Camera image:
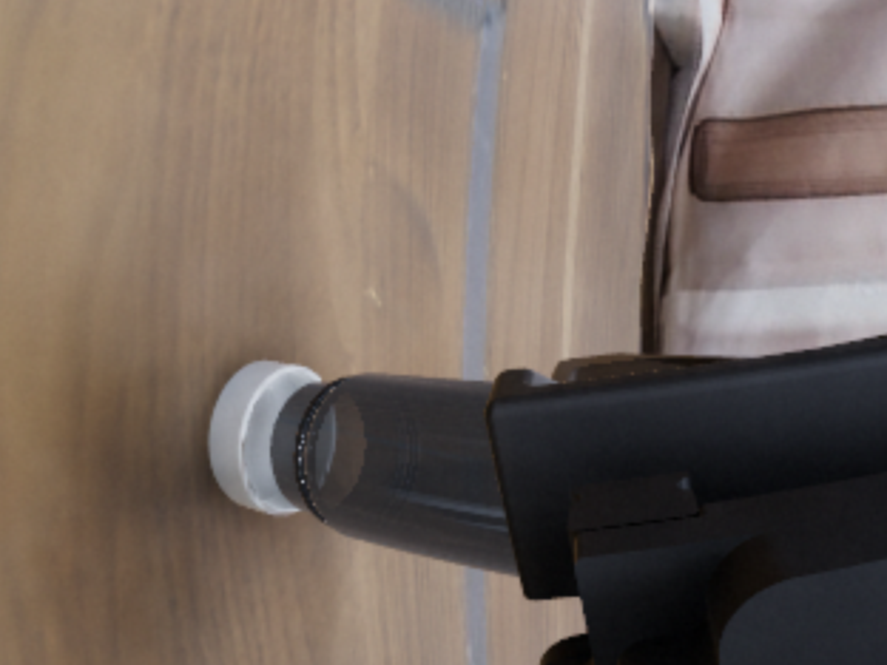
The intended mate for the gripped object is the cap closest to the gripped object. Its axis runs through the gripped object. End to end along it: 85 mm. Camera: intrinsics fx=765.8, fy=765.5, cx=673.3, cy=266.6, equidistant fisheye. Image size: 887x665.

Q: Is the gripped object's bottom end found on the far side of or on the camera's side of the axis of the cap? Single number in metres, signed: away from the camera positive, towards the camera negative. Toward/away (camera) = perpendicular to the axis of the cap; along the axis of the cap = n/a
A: 0.000
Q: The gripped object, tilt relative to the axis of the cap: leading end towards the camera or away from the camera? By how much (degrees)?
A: away, 9°
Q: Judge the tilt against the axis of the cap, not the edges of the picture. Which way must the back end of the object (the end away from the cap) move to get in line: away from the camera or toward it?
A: Away from the camera
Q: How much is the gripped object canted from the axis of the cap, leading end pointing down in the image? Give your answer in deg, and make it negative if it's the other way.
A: 2
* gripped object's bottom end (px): (320, 447)
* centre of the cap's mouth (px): (292, 441)
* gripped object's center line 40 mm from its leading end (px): (458, 471)
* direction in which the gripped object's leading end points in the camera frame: [-0.93, 0.02, 0.36]
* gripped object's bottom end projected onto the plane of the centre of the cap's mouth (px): (292, 440)
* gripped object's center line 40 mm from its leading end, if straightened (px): (473, 479)
